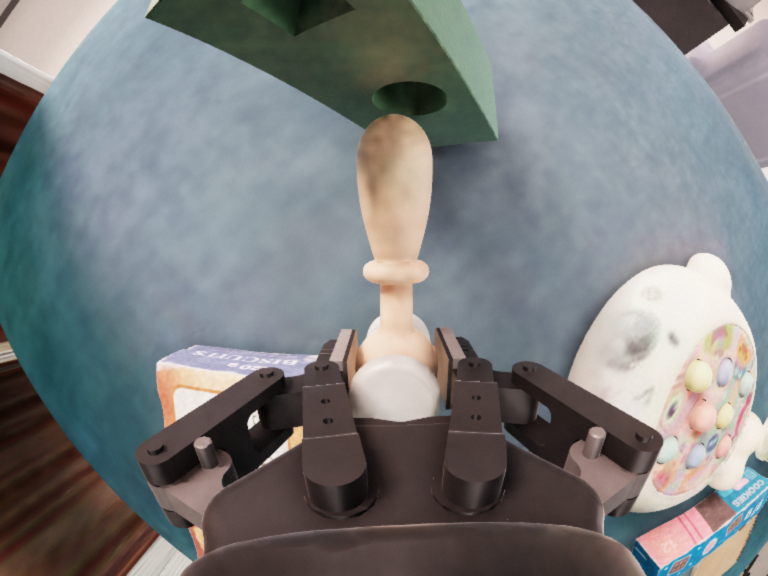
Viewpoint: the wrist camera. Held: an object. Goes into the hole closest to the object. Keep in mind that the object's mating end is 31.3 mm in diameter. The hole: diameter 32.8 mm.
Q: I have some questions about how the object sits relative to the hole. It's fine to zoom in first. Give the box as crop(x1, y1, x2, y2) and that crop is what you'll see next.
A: crop(190, 0, 580, 390)
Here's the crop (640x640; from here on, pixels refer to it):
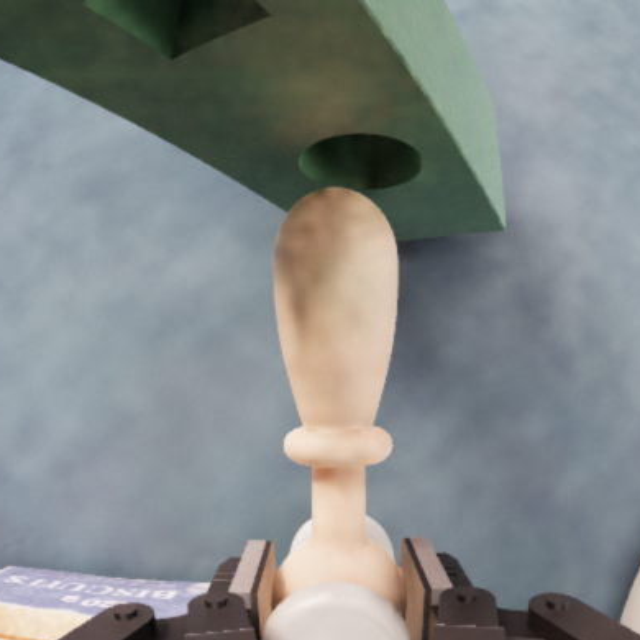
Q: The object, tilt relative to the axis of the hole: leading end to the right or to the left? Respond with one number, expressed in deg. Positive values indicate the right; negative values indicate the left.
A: -1
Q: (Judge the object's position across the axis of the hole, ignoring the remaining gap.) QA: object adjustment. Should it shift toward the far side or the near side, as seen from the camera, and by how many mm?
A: Far side, 3.1 mm
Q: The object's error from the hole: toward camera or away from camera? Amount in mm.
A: Toward camera, 3.1 mm.
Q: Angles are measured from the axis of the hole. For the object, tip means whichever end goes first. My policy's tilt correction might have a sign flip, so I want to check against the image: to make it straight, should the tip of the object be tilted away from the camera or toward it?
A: The tip should be tilted away from the camera.
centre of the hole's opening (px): [360, 164]
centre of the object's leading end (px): [334, 189]
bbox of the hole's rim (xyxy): [298, 133, 422, 190]
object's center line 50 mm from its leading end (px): [337, 380]
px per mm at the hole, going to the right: 3.8
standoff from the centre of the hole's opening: 9.4 mm
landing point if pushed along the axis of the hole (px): [334, 158]
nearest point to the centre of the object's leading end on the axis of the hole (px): [361, 194]
